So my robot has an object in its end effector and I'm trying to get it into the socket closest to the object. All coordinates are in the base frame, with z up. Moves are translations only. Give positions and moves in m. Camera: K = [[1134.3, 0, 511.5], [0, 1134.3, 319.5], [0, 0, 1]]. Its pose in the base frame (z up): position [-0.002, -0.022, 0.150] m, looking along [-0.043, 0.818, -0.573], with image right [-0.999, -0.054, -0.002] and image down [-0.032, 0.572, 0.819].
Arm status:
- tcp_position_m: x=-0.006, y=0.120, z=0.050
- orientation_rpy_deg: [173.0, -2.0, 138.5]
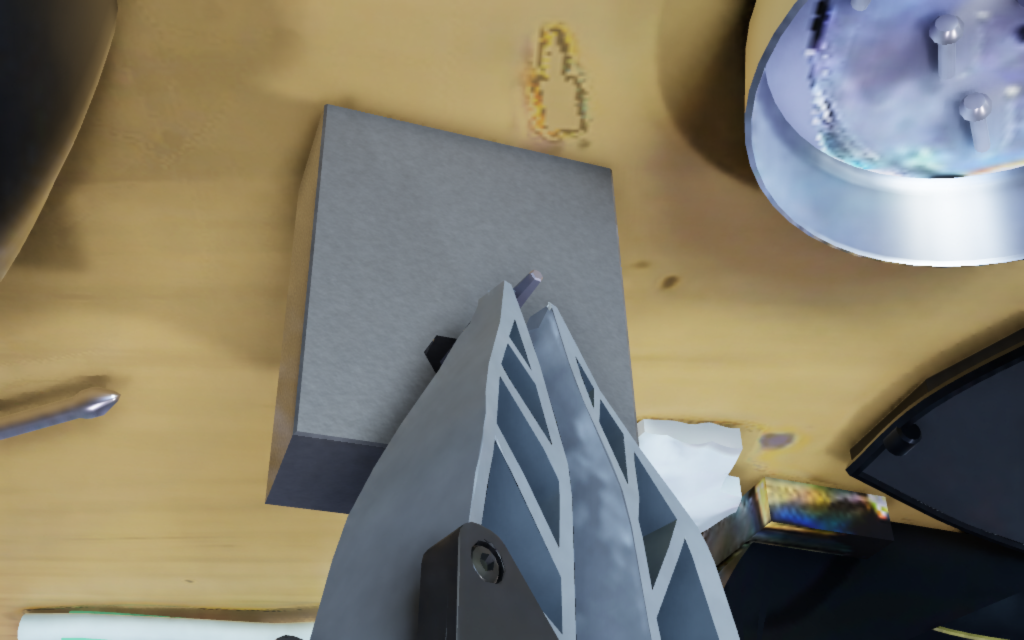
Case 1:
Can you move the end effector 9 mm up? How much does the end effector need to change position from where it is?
x=0.000, y=0.000, z=0.009
